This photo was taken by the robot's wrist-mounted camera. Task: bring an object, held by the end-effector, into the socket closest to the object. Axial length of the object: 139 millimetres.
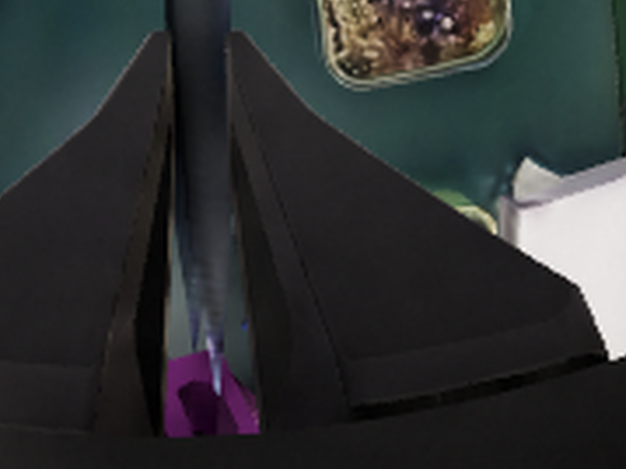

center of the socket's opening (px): (207, 411)
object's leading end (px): (206, 371)
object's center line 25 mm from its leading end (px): (204, 308)
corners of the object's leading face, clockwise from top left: (192, 351), (196, 350), (220, 392), (216, 394)
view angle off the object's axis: 34.1°
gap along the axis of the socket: 2.1 mm
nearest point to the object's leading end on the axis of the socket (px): (207, 408)
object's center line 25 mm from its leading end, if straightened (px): (206, 320)
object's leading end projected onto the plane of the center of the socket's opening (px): (206, 375)
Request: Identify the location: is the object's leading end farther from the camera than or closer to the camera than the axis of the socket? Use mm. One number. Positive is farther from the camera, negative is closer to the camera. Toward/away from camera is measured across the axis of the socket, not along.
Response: 9.9
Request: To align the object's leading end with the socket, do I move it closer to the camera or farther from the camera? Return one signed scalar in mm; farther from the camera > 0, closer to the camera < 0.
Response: -9.9
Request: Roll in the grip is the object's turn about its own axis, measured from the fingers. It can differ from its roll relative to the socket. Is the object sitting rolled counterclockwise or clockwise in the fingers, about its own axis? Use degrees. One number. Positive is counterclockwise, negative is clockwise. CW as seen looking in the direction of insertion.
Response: 20.7
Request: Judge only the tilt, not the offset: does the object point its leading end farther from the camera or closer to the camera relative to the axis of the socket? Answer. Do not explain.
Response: closer
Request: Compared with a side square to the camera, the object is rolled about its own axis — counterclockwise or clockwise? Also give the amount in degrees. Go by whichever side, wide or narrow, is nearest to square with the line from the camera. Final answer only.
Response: 21.5° counterclockwise
